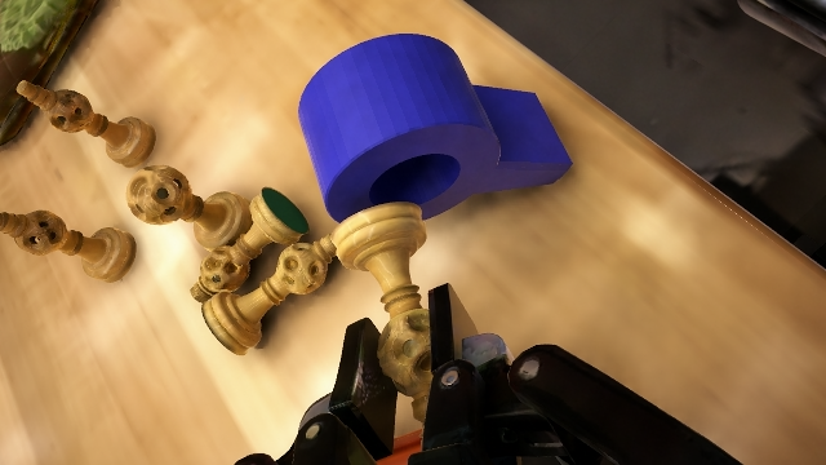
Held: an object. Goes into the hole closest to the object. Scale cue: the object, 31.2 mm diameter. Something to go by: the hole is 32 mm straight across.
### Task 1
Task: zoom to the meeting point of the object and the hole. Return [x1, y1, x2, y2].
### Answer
[200, 80, 530, 410]
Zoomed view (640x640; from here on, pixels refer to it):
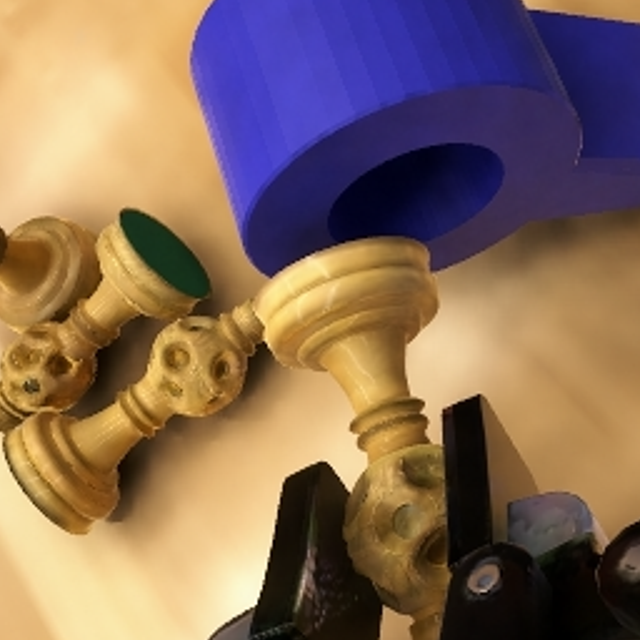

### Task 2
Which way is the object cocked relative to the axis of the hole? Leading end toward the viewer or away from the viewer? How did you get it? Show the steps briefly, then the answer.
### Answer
If it were straight, the object would be seen about 64° from end-on
It's seen about 68° from end-on
Its back end leans 68 - 64 = 4° away from the viewer, so its leading end points toward the viewer
So: toward

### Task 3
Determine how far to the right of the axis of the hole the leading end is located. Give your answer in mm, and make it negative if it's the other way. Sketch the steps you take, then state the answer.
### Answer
Leading end at x=342, y=283, hole at x=416, y=200
Gap along the axis ≈ 8.8 mm
Pushed straight in, it lands at x=327, y=239
Its miss has a component of 97.5 px to the left
Scale that way ≈ 5.78 px/mm
Offset = 97.5 / 5.78 = 16.9 mm
So: -16.9

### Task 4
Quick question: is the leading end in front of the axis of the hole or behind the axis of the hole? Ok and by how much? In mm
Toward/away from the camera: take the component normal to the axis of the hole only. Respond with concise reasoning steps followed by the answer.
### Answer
Leading end at x=342, y=283, hole at x=416, y=200
Gap along the axis ≈ 8.8 mm
Pushed straight in, it lands at x=327, y=239
Its miss has a component of 5.8 px away from the viewer
Scale that way ≈ 2.78 px/mm
Offset = 5.8 / 2.78 = 2.1 mm
So: 2.1 mm behind
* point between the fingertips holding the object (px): x=407, y=474
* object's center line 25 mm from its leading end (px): x=388, y=418
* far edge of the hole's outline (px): x=427, y=241
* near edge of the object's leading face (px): x=325, y=249
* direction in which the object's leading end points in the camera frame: [-0.32, -0.88, 0.35]
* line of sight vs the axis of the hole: 61°
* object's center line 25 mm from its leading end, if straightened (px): x=387, y=415
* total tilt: 4°
